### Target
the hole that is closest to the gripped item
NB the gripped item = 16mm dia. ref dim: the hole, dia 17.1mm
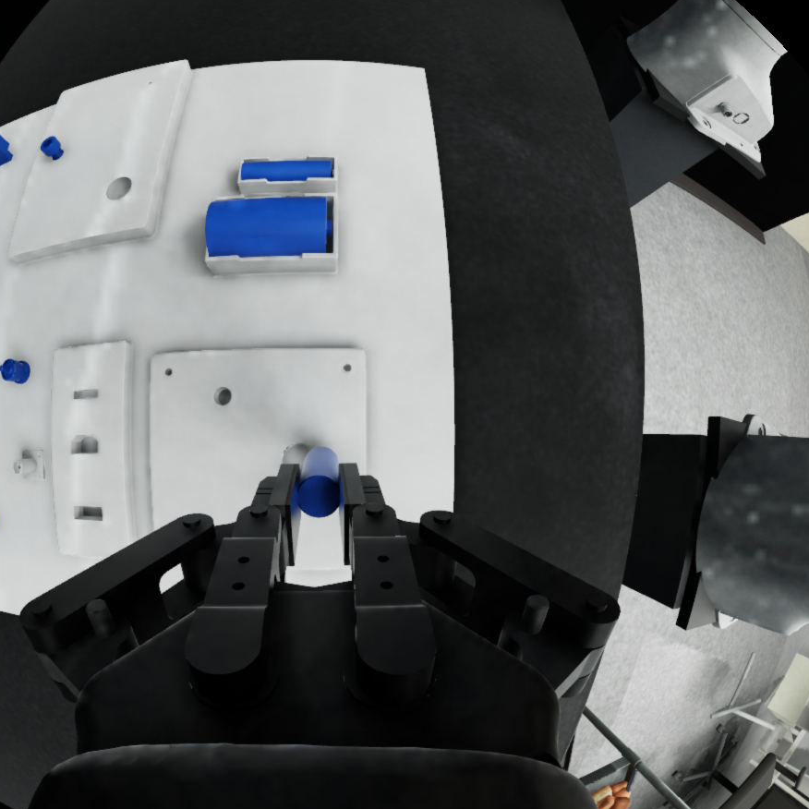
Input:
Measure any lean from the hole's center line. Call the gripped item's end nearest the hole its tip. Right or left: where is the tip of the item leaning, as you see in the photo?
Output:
right
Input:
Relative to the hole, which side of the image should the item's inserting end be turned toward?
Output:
Left
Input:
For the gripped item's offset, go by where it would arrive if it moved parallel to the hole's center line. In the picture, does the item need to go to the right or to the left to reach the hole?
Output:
It needs to go to the left.
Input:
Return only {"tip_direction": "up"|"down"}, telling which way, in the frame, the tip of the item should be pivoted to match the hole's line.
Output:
{"tip_direction": "down"}
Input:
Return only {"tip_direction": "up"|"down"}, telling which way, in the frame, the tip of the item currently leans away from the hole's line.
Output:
{"tip_direction": "up"}
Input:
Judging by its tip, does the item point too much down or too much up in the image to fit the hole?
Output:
up
